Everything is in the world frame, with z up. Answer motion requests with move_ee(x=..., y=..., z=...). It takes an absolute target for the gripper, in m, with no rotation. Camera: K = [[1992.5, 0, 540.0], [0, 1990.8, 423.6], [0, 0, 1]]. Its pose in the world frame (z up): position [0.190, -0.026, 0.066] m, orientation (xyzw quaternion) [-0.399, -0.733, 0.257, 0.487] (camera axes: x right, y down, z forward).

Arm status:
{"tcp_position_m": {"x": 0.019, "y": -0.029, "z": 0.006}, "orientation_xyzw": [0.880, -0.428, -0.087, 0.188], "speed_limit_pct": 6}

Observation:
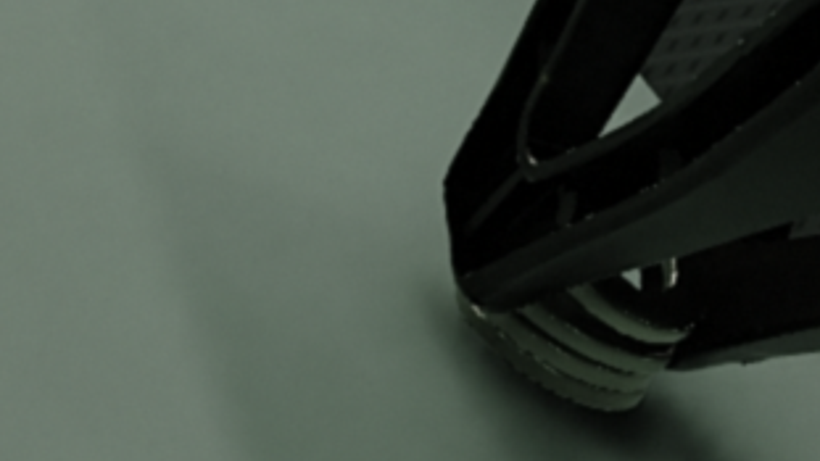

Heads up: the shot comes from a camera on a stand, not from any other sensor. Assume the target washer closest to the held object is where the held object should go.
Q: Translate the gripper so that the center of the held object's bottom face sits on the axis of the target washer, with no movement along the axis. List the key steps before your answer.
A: Now at {"x": 0.019, "y": -0.029, "z": 0.006}
Move by {"x": -0.001, "y": 0.000, "z": 0.000}
x: 0.019 - 0.001 = 0.018
y: -0.029 + 0.000 = -0.029
z: 0.006 + 0.000 = 0.006
Answer: move_ee(x=0.018, y=-0.029, z=0.006)
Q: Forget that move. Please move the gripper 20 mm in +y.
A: move_ee(x=0.019, y=-0.009, z=0.006)
